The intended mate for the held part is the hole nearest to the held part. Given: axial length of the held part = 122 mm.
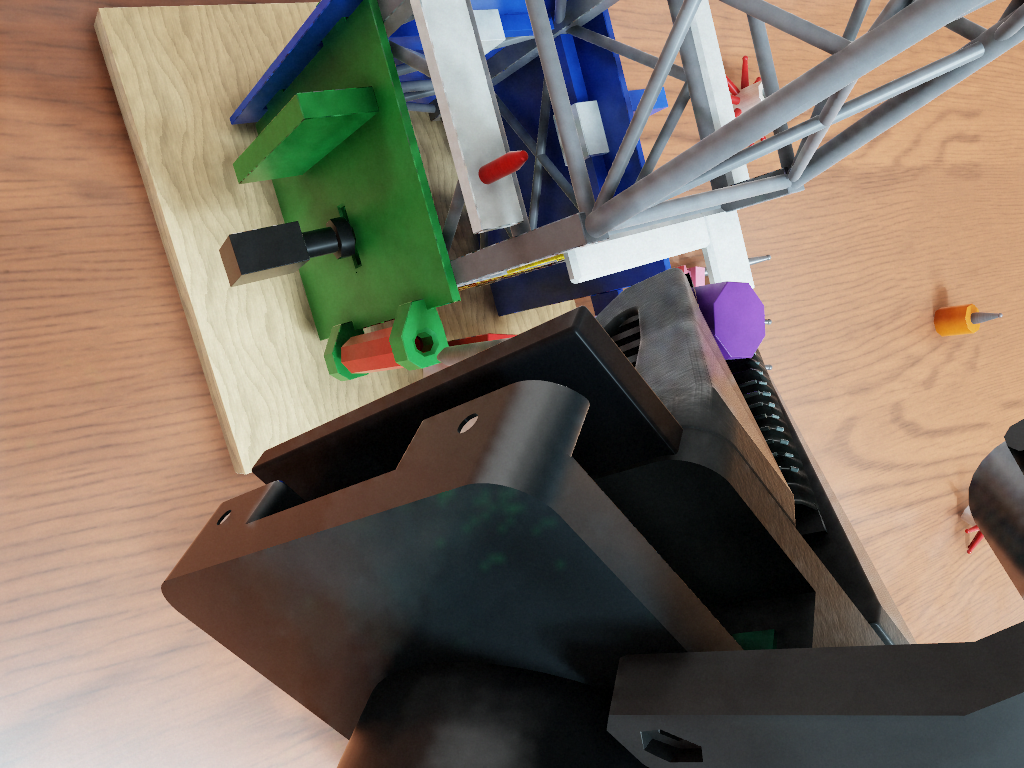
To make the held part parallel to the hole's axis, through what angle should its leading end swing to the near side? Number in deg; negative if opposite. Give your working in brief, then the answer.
Leading end at [439, 357]
50 mm back along its center line: [529, 346]
If it were straight, that would be at [527, 342]
The difference has a component of 1.4 px to the far side
At about 3.04 px/mm, that's 1.4 / 3.04 = 0.5 mm
Its tail end leans asin(0.5 / 50) = 1° that way, so its leading end points to the near side
Answer: -1
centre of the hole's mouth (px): [425, 341]
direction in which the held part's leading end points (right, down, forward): [-0.56, 0.03, 0.83]
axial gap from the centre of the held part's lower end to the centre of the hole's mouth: 7.8 mm
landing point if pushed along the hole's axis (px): [428, 359]
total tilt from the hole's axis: 1 degree
